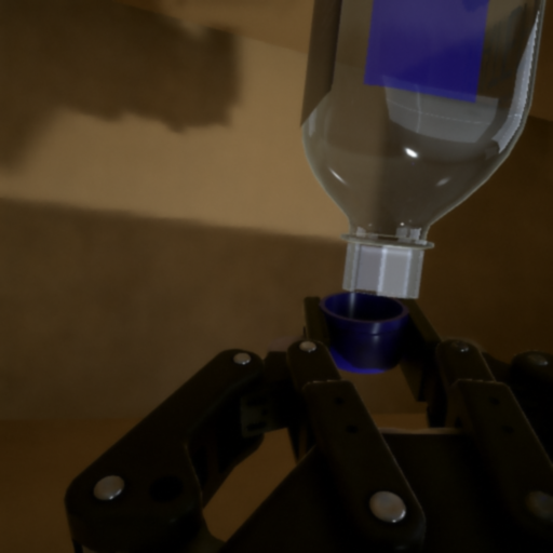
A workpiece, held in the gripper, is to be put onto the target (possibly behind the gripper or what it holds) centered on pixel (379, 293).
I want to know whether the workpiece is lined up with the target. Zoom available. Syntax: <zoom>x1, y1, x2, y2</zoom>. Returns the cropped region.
<zoom>270, 250, 450, 430</zoom>
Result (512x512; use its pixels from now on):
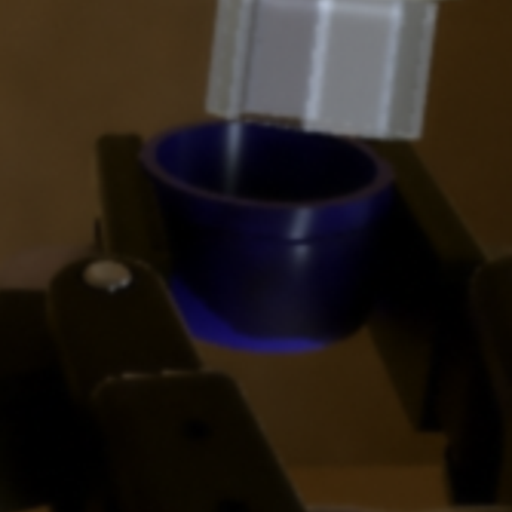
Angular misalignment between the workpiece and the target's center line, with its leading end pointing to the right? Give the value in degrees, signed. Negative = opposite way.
-2
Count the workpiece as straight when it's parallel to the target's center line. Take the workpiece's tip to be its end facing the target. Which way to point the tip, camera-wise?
Away from the camera.
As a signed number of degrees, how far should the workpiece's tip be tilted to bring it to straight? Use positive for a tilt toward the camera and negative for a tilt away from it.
-15°
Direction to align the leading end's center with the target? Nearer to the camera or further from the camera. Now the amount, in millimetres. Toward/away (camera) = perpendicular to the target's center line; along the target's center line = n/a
Hard to tell from this view: probably between 15.0 mm nearer and 10.0 mm further. I'd look again from closer, or from another side.
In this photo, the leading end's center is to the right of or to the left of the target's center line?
left
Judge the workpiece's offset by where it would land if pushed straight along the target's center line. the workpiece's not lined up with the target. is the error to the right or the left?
to the left
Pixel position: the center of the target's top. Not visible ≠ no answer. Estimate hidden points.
[310, 124]
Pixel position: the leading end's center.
[264, 159]
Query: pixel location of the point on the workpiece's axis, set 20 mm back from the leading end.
[253, 304]
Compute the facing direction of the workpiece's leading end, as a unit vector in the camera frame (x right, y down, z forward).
[0.01, -0.95, -0.30]
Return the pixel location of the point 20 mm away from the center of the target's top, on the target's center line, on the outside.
[290, 285]
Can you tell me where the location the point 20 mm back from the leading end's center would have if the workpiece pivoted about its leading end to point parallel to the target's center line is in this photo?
[245, 318]
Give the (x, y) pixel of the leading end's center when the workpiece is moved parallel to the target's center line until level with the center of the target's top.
[269, 118]
